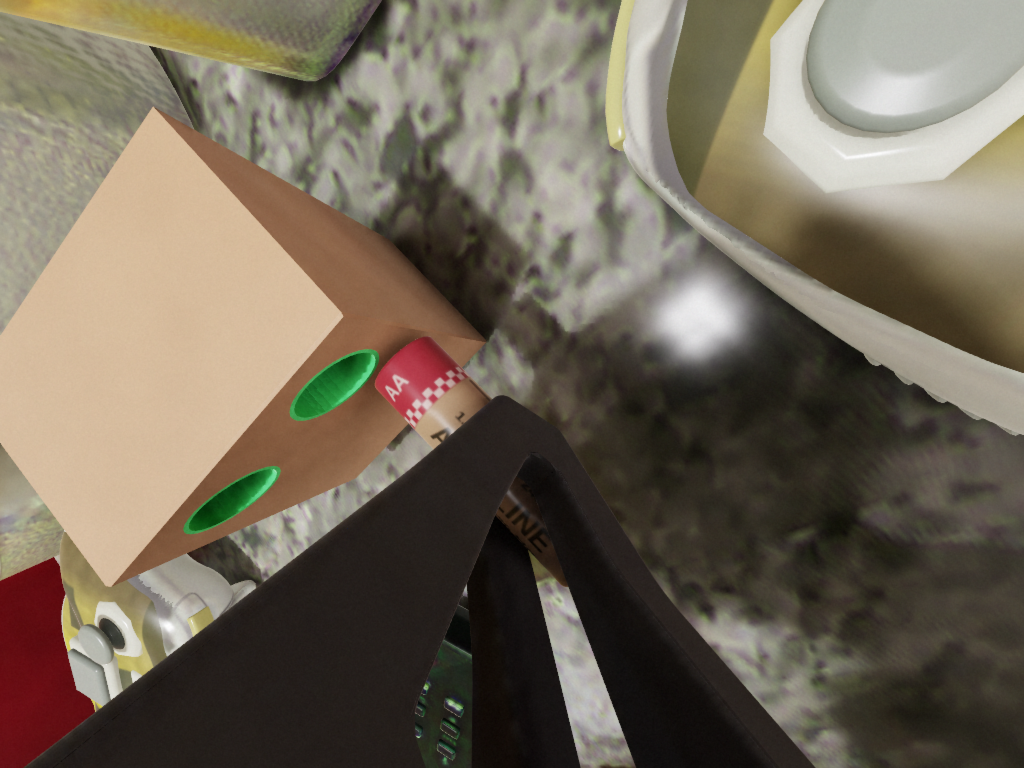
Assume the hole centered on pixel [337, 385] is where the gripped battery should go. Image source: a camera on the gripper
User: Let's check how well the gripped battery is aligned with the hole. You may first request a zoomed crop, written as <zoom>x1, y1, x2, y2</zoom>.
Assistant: <zoom>230, 260, 650, 680</zoom>
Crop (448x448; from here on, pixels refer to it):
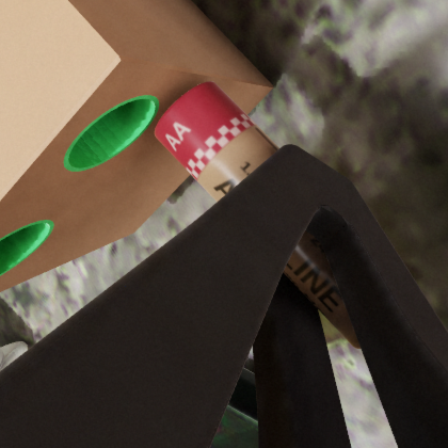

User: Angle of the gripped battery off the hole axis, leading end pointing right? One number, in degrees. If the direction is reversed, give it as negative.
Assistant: -1

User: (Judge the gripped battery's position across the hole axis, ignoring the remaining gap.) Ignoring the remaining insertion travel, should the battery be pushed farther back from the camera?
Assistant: No.

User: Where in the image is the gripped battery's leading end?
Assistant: [181, 104]

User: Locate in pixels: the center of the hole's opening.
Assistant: [114, 133]

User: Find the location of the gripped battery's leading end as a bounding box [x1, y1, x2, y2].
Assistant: [149, 75, 211, 132]

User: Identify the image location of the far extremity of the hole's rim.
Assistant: [128, 144]

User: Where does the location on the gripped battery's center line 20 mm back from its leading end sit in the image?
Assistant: [258, 185]

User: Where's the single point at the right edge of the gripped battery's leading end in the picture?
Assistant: [210, 78]

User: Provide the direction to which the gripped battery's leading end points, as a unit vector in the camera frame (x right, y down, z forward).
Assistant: [-0.70, -0.71, 0.10]

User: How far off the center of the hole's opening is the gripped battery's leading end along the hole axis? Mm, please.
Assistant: 1 mm

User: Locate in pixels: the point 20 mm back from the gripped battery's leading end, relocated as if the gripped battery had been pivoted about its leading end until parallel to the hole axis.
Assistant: [257, 186]

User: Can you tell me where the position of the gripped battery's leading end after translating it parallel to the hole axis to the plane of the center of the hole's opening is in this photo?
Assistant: [175, 98]
